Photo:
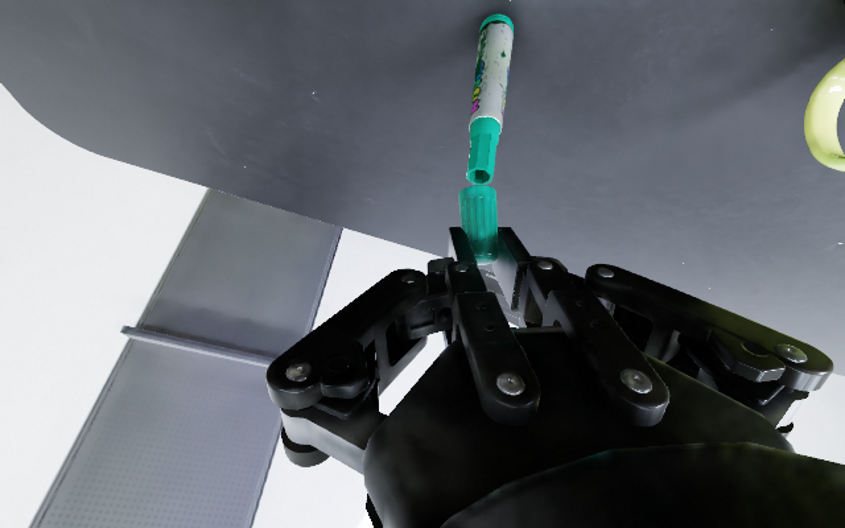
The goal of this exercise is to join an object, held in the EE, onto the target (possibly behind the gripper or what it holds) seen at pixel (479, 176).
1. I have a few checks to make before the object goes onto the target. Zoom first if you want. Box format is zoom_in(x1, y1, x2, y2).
zoom_in(430, 140, 570, 280)
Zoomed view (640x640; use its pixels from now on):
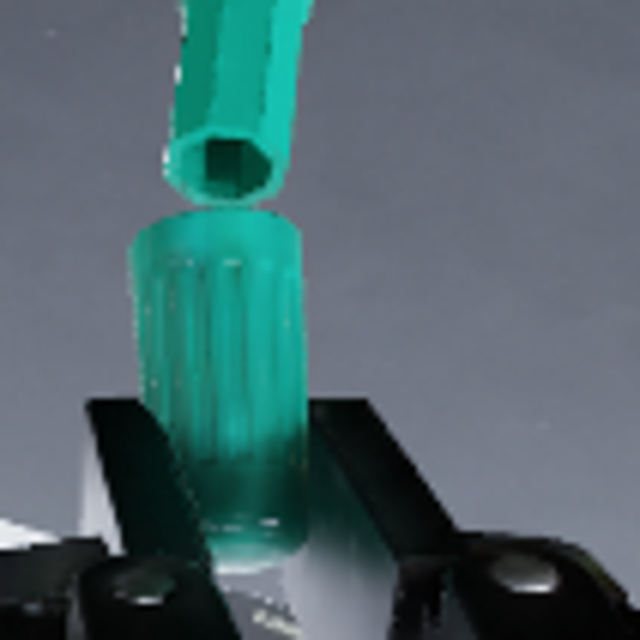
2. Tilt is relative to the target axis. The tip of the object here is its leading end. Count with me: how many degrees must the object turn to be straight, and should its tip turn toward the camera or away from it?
12 degrees, away from the camera.
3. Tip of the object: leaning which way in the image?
Left
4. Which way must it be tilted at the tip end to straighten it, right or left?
right
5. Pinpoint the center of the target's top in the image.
(225, 168)
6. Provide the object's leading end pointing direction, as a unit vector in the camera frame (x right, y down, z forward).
[-0.02, -0.97, 0.25]
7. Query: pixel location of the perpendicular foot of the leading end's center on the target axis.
(217, 238)
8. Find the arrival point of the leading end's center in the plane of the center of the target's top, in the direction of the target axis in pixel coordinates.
(221, 174)
